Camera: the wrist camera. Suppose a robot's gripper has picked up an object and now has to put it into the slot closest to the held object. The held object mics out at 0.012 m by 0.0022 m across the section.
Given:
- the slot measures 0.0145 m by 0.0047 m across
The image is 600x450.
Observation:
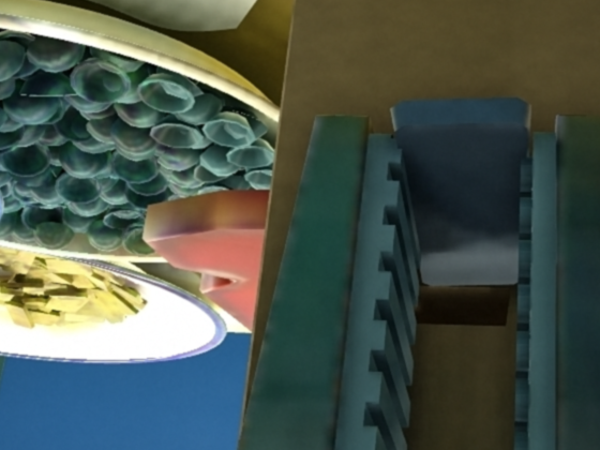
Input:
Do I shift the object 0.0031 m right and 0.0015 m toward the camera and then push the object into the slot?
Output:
No. That move goes the wrong way. Tilt the object's tail end 5° toward the camera, pivoting on its leading end. Roll it 3° clockwise, as seen from its tail end. Shift the object 0.0031 m left and 0.0015 m toward the camera. Then slide it straight in.

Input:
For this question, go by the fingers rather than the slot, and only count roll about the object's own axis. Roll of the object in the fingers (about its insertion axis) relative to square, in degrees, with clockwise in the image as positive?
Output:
-3°

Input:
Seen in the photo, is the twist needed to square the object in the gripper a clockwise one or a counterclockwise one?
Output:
It's a clockwise twist.
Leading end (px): (472, 277)
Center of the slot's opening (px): (448, 305)
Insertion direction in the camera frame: [0.03, 0.39, 0.92]
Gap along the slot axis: 0.0047 m
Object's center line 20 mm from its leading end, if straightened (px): (467, 209)
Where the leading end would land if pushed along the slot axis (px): (473, 290)
